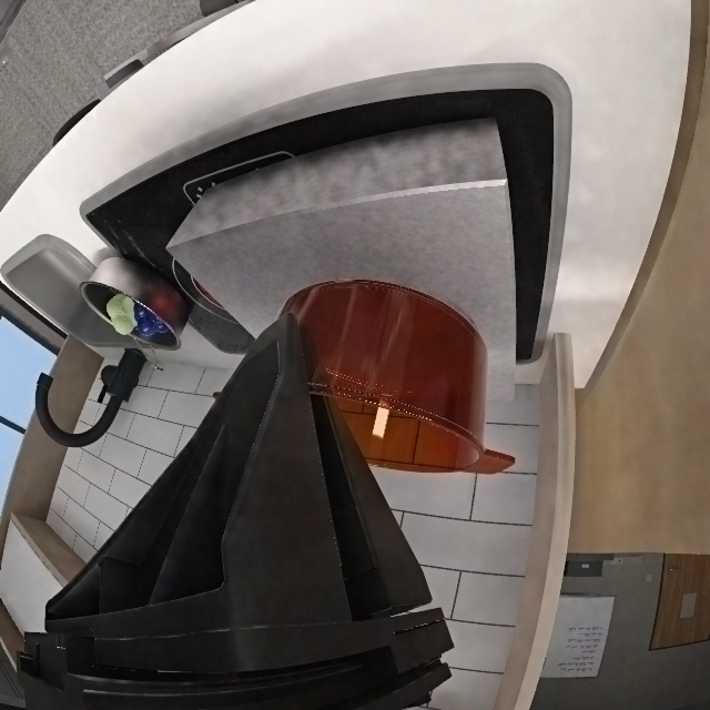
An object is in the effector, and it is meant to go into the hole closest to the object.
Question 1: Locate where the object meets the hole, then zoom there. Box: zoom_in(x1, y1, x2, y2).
zoom_in(130, 110, 560, 540)
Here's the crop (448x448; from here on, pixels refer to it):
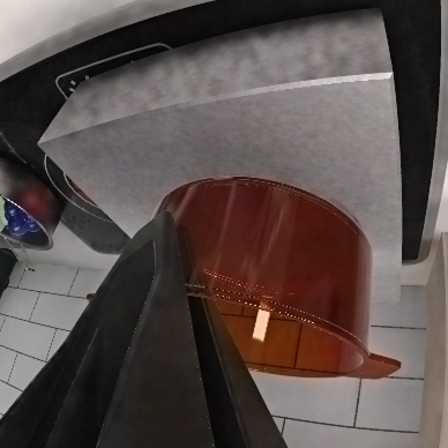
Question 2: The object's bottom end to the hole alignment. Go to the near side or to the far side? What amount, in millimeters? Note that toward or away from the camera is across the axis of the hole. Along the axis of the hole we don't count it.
far side, 21 mm
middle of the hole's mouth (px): (266, 239)
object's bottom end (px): (262, 244)
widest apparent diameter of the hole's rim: 197 px
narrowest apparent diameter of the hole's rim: 103 px
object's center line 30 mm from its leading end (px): (243, 321)
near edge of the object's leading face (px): (275, 176)
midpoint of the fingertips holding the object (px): (161, 230)
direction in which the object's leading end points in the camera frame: [0.24, -0.87, 0.44]
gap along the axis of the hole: 15 mm
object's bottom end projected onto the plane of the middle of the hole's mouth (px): (268, 211)
